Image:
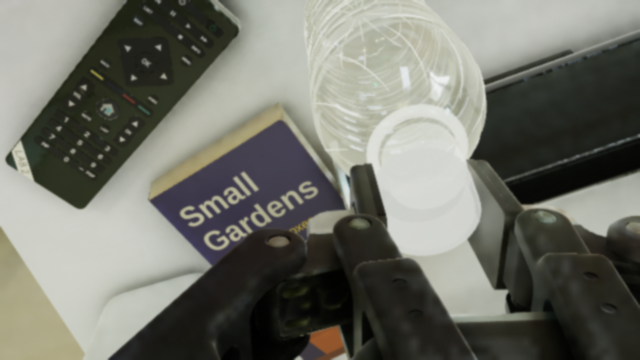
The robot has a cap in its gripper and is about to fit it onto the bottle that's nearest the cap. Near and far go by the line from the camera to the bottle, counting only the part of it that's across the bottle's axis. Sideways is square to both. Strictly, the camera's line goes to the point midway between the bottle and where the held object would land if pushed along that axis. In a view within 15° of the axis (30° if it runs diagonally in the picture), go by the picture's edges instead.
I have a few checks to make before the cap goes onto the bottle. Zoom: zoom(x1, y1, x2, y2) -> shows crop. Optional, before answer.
zoom(360, 100, 520, 260)
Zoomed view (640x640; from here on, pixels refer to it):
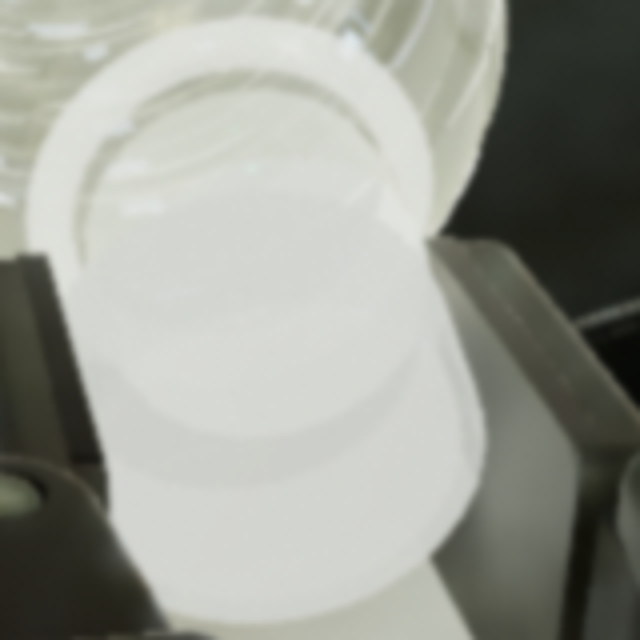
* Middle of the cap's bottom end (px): (242, 355)
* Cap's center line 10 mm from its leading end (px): (266, 445)
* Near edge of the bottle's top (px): (215, 168)
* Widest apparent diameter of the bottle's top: 334 px
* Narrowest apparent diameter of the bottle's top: 275 px
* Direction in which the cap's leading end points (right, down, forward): [-0.02, -0.60, 0.80]
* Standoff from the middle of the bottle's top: 3.9 mm
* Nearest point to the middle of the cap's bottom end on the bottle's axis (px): (280, 328)

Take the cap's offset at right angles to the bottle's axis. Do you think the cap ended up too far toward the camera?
No

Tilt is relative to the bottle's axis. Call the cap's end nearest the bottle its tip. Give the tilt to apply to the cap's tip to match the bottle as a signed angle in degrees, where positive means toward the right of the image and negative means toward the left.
-4°

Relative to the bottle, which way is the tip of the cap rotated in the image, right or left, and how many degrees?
Right, 4 degrees

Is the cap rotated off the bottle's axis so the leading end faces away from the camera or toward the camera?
Toward

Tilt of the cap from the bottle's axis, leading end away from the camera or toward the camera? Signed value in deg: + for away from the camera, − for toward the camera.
-5
